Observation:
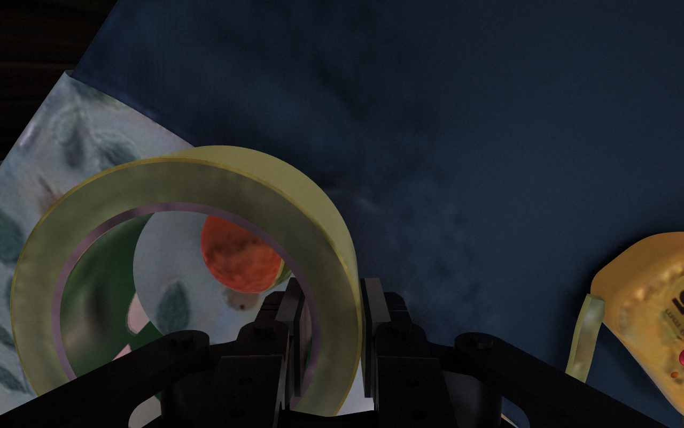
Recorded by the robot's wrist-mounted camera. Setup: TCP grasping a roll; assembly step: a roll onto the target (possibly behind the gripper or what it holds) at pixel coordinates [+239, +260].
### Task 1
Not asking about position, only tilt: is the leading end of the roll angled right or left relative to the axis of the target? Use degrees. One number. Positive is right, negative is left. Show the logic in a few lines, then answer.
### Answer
Leading end at (226, 277)
30 mm back along its center line: (204, 309)
If it were straight, that would be at (199, 314)
The difference has a component of 4.8 px right
At about 2.95 px/mm, that's 4.8 / 2.95 = 1.6 mm
Its back end leans asin(1.6 / 30) = 3° that way, so its leading end points left
Answer: -3

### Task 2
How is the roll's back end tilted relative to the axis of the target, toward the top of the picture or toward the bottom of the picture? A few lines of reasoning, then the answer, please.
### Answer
Leading end at (226, 277)
30 mm back along its center line: (204, 309)
If it were straight, that would be at (199, 314)
The difference has a component of 5.2 px toward the top of the picture
At about 2.73 px/mm, that's 5.2 / 2.73 = 1.9 mm
Its back end leans asin(1.9 / 30) = 4° that way, so its leading end points toward the bottom of the picture
Answer: up

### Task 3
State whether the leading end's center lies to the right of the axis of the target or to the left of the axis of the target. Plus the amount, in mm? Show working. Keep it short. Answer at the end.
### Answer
Leading end at (226, 277), target at (239, 260)
Gap along the axis ≈ 17.7 mm
Pushed straight on, it lands at (239, 260)
Its miss has a component of 0.1 px left
Scale that way ≈ 2.27 px/mm
Offset = 0.1 / 2.27 = 0.0 mm
Answer: 0.0 mm
